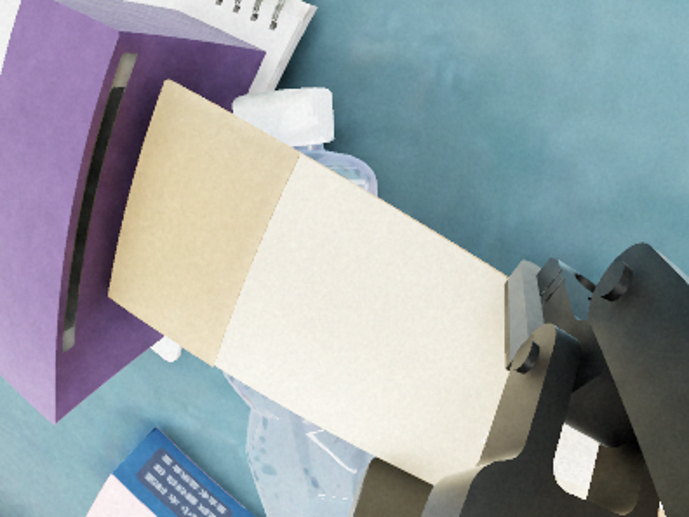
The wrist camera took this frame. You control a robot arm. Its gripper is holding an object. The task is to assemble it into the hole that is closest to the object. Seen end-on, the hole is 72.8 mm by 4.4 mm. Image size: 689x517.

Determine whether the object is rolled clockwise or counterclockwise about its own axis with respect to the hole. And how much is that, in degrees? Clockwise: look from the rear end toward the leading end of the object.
Counterclockwise, 3 deg
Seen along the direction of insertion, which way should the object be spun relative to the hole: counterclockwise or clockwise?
It should be spun clockwise.
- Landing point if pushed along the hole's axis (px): [121, 192]
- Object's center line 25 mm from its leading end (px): [195, 242]
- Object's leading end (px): [128, 197]
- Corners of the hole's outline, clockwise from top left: [112, 87], [125, 86], [74, 325], [64, 331]
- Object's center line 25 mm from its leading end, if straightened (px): [193, 241]
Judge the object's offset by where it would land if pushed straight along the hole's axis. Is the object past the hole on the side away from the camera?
Yes
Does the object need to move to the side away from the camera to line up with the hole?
No
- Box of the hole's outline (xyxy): [64, 86, 125, 331]
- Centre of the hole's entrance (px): [84, 221]
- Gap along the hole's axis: 3.2 mm
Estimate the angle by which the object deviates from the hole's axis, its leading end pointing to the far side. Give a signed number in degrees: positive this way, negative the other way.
-5
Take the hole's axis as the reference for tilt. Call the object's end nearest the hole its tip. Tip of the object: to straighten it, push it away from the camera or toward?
Away
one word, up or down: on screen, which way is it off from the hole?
up
